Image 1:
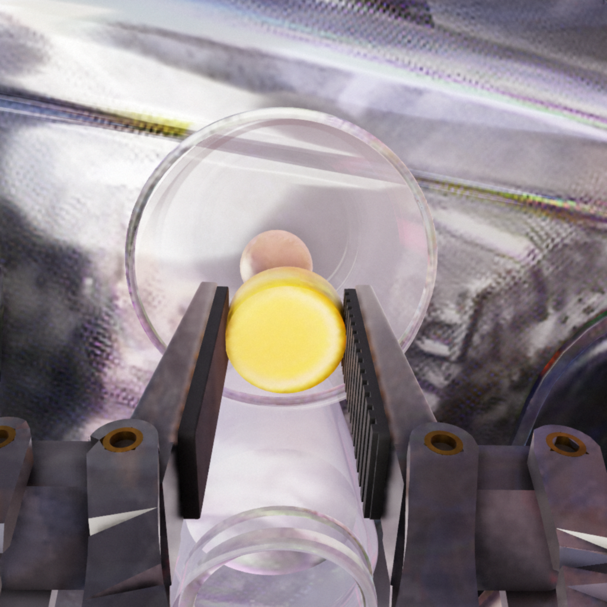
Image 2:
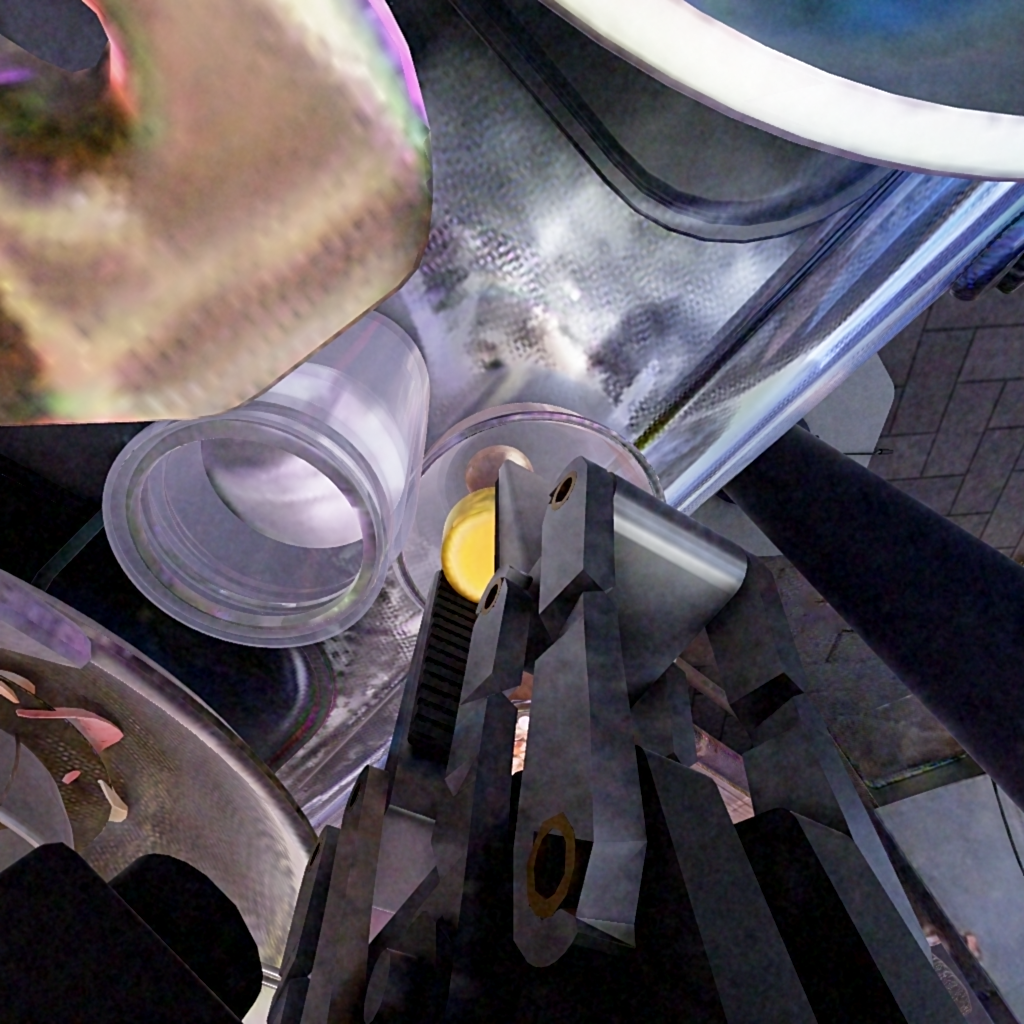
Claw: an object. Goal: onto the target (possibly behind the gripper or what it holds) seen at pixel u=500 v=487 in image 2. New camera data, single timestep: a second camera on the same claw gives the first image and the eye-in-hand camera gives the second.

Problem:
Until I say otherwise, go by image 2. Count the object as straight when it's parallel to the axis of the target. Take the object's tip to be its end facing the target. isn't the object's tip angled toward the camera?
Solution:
no

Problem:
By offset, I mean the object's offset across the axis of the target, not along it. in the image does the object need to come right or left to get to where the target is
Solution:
right

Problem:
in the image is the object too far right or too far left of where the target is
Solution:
too far left
